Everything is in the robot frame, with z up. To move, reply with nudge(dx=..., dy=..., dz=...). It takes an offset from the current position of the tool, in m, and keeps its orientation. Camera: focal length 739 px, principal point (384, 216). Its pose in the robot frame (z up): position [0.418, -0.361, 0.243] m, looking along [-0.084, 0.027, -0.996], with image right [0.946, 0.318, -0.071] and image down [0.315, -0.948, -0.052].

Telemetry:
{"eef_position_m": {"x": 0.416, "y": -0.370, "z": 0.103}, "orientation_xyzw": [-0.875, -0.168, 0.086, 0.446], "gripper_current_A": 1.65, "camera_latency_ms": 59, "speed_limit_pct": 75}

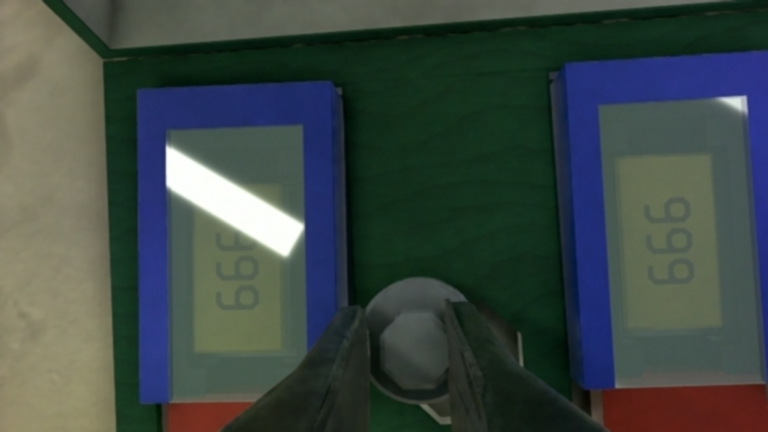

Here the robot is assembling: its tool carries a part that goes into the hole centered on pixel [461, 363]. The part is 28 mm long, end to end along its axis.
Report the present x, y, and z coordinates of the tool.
{"x": 0.416, "y": -0.370, "z": 0.103}

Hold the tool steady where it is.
nudge(dx=0.000, dy=0.000, dz=0.000)

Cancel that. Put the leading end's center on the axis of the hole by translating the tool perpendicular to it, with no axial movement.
nudge(dx=0.012, dy=-0.005, dz=0.000)

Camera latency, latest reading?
59 ms
